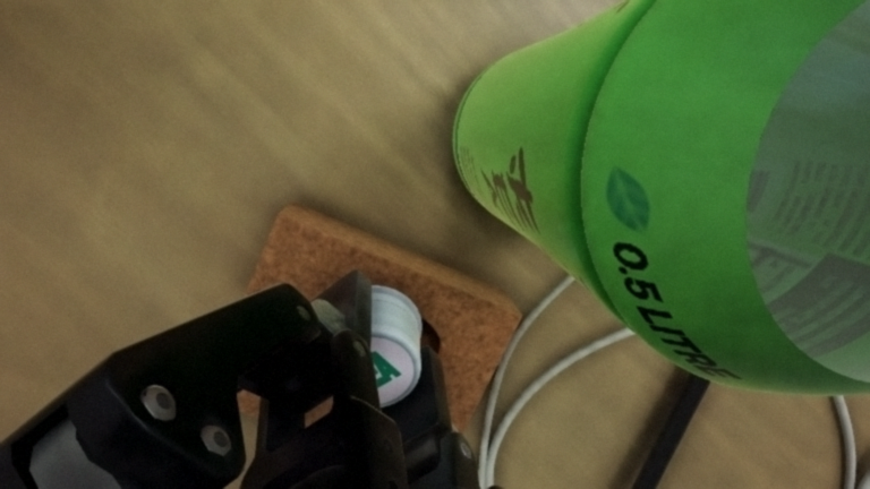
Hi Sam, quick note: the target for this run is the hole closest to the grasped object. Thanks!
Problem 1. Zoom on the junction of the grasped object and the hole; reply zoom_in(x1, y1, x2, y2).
zoom_in(220, 130, 530, 440)
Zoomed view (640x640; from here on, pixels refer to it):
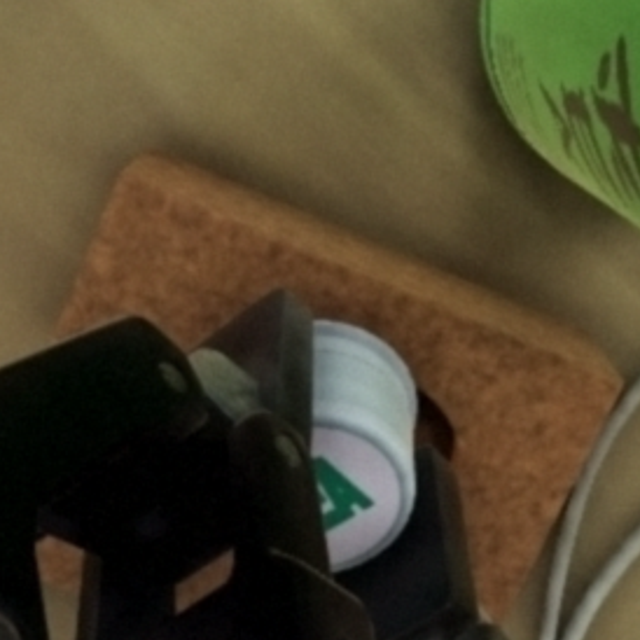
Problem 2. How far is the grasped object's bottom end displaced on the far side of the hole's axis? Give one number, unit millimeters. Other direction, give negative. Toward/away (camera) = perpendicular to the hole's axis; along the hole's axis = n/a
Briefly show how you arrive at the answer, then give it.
Leading end at [316, 407], hole at [356, 471]
Gap along the axis ≈ 15.7 mm
Pushed straight in, it lands at [318, 374]
Its miss has a component of 97.0 px toward the camera
Scale that way ≈ 5.27 px/mm
Offset = 97.0 / 5.27 = 18.4 mm
=> -18.4
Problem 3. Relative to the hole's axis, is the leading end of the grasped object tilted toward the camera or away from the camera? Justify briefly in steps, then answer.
Leading end at [316, 407]
10 mm back along its center line: [315, 443]
If it were straight, that would be at [315, 430]
The difference has a component of 13.3 px away from the camera
At about 6.05 px/mm, that's 13.3 / 6.05 = 2.2 mm
Its tail end leans asin(2.2 / 10) = 13° that way, so its leading end points toward the camera
=> Toward
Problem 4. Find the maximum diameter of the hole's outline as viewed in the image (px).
213
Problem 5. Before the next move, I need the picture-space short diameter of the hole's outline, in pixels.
196
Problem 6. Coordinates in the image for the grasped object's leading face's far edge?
[317, 488]
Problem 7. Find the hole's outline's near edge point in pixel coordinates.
[356, 370]
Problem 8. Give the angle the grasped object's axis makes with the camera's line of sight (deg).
34
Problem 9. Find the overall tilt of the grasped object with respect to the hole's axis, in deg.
13
